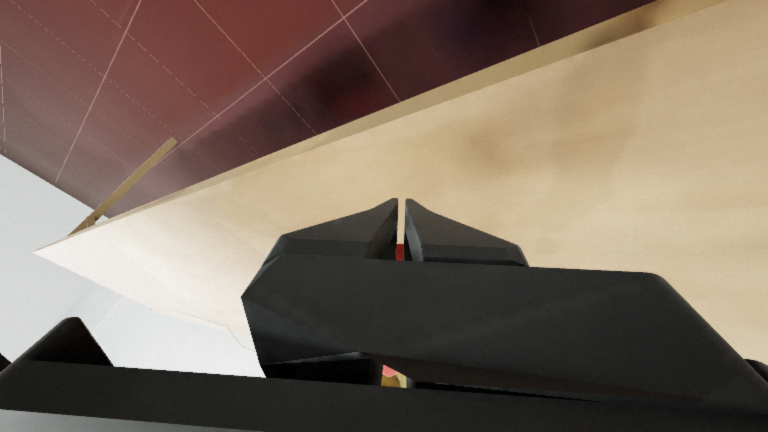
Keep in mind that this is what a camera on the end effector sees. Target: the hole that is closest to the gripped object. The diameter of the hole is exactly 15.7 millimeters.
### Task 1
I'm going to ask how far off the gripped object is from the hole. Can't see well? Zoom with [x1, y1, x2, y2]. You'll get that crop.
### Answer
[340, 332, 440, 432]
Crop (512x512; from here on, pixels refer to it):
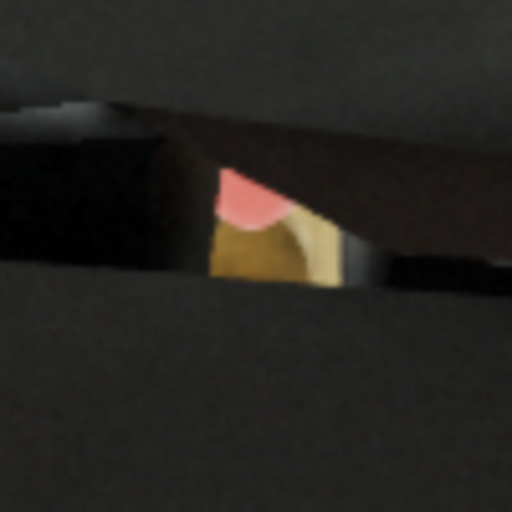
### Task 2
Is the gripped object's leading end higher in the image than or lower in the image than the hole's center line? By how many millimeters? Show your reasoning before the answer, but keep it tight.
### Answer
Leading end at (251, 182), hole at (257, 262)
Gap along the axis ≈ 30.8 mm
Pushed straight in, it lands at (244, 220)
Its miss has a component of 42.6 px toward the top of the picture
Scale that way ≈ 8.25 px/mm
Offset = 42.6 / 8.25 = 5.2 mm
Final answer: Higher, 5.2 mm
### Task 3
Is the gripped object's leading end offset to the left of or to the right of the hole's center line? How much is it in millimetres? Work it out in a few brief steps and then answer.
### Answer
Leading end at (251, 182), hole at (257, 262)
Gap along the axis ≈ 30.8 mm
Pushed straight in, it lands at (244, 220)
Its miss has a component of 12.6 px left
Scale that way ≈ 7.4 px/mm
Offset = 12.6 / 7.4 = 1.7 mm
Final answer: Left, 1.7 mm
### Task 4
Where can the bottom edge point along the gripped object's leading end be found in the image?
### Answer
(252, 233)
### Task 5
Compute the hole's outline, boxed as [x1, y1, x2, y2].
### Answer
[198, 198, 315, 329]
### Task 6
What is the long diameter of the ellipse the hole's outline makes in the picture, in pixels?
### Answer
132 px
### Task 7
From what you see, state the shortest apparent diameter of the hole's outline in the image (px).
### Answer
117 px
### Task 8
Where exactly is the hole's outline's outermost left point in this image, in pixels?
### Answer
(198, 262)
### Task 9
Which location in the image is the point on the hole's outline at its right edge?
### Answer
(315, 262)
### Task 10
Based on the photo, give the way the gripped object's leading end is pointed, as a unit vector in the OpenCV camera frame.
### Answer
[-0.04, 0.78, 0.62]
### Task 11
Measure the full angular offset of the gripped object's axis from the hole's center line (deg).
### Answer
17°
